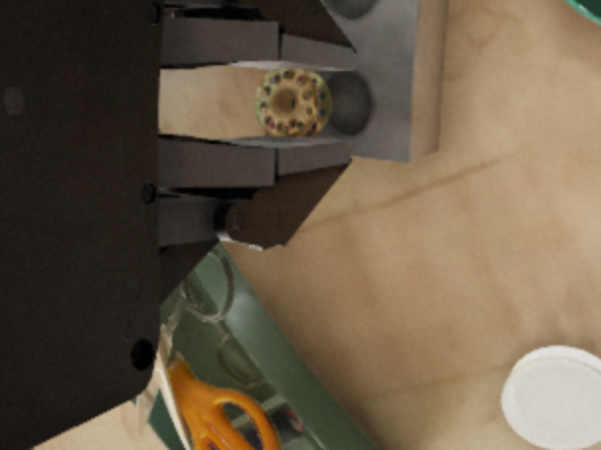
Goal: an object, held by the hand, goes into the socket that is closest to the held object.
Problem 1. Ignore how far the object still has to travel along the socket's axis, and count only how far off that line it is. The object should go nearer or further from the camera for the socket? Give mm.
Nearer, 5.2 mm.

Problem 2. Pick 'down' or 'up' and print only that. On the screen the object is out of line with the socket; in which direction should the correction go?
down

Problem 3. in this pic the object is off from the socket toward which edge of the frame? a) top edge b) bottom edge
a

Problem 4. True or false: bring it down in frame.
True

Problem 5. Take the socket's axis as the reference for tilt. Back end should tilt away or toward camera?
away
